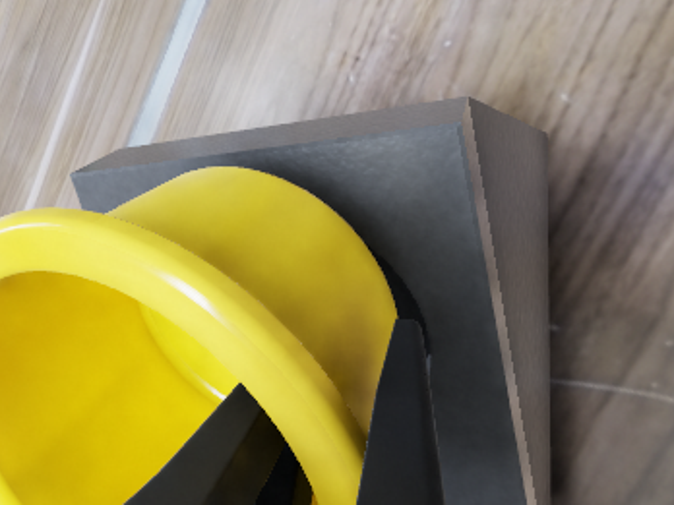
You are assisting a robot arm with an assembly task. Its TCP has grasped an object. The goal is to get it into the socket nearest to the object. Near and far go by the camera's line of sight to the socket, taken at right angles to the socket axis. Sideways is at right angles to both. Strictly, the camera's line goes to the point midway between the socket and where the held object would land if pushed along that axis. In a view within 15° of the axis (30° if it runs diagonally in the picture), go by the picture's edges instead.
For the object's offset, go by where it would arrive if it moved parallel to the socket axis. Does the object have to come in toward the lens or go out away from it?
out
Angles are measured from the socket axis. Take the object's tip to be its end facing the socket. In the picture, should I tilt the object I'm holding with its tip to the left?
Yes
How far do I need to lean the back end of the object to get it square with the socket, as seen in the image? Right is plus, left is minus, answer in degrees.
3°
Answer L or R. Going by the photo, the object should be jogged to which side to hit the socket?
R
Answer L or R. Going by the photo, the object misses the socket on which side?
L
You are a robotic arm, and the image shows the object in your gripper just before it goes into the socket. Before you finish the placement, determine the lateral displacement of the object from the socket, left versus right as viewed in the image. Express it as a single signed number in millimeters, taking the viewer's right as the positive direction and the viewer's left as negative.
-11.7 mm
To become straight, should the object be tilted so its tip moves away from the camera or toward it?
It should be tilted so its tip moves away from the camera.
